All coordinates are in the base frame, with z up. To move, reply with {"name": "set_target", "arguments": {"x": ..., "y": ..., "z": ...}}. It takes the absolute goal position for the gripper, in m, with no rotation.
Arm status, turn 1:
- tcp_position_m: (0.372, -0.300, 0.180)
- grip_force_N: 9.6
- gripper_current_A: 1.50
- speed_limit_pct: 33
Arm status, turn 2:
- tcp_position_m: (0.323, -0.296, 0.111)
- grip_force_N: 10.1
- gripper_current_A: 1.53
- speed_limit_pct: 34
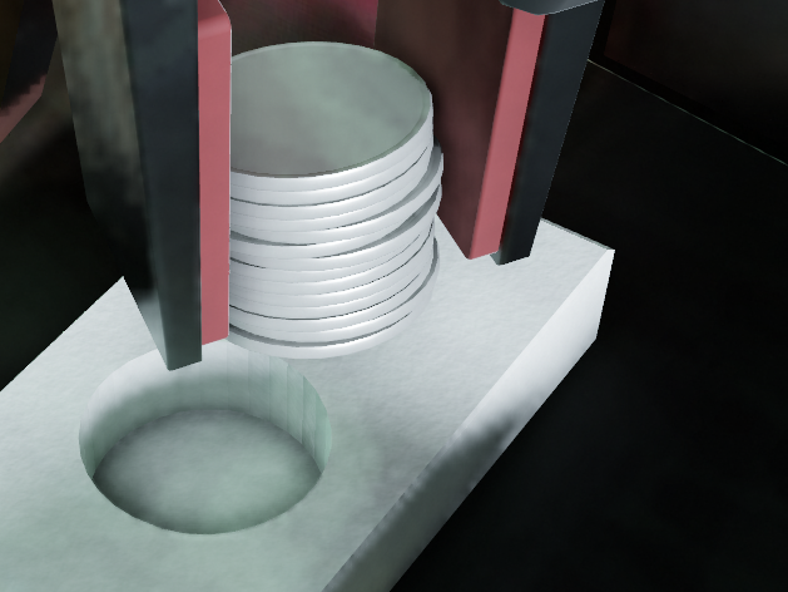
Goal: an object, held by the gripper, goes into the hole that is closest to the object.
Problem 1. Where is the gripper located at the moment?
(0.323, -0.296, 0.111)
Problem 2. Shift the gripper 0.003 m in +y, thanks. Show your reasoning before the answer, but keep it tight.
Now at (0.323, -0.296, 0.111)
Move by (0.000, 0.003, 0.000)
x: 0.323 + 0.000 = 0.323
y: -0.296 + 0.003 = -0.293
z: 0.111 + 0.000 = 0.111
=> {"name": "set_target", "arguments": {"x": 0.323, "y": -0.293, "z": 0.111}}
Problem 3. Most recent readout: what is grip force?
10.1 N
